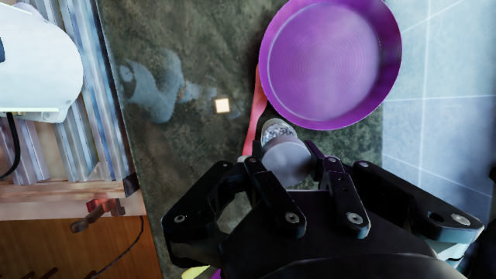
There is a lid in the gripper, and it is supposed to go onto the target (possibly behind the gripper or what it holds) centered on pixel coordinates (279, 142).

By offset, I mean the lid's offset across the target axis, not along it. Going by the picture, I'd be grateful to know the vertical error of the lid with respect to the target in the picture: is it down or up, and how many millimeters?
Down, 5.4 mm
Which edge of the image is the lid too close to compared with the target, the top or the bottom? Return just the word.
bottom
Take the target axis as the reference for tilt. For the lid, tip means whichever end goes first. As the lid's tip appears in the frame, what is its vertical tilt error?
Tip tilted up
